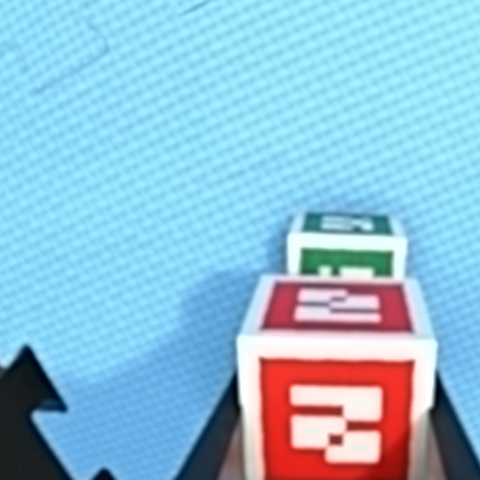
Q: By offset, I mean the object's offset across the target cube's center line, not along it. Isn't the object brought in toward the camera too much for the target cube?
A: Yes
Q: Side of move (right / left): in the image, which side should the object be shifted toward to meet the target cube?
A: Right
